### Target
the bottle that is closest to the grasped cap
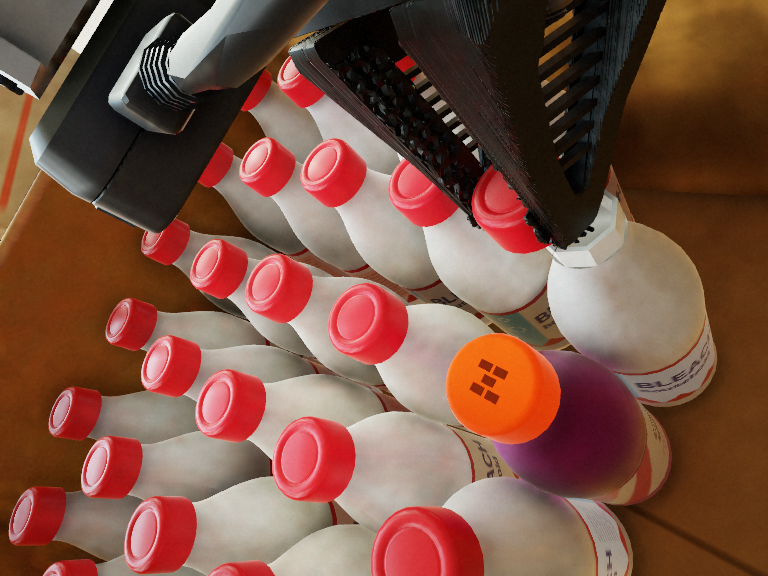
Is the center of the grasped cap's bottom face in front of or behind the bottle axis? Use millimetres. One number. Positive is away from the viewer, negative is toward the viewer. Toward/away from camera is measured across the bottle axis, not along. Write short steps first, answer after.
Bottom at (534, 211), bottle at (575, 217)
Gap along the axis ≈ 3.1 mm
Pushed straight on, it lands at (538, 216)
Its miss has a component of 19.9 px away from the viewer
Scale that way ≈ 2.73 px/mm
Offset = 19.9 / 2.73 = 7.3 mm
Answer: 7.3
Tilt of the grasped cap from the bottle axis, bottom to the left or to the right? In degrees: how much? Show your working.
Bottom at (534, 211)
10 mm back along its center line: (518, 193)
If it were straight, that would be at (523, 194)
The difference has a component of 3.1 px to the left
At about 3.63 px/mm, that's 3.1 / 3.63 = 0.9 mm
Its tail end leans asin(0.9 / 10) = 5° that way, so its bottom points to the right
Answer: 5 degrees right
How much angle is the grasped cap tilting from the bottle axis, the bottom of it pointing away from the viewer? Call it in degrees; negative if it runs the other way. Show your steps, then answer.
If it were straight, the grasped cap would be seen about 36° from end-on
It's seen about 45° from end-on
Its tail end leans 45 - 36 = 9° away from the viewer, so its bottom points toward the viewer
Answer: -9
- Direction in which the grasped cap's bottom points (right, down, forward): [0.66, 0.43, 0.61]
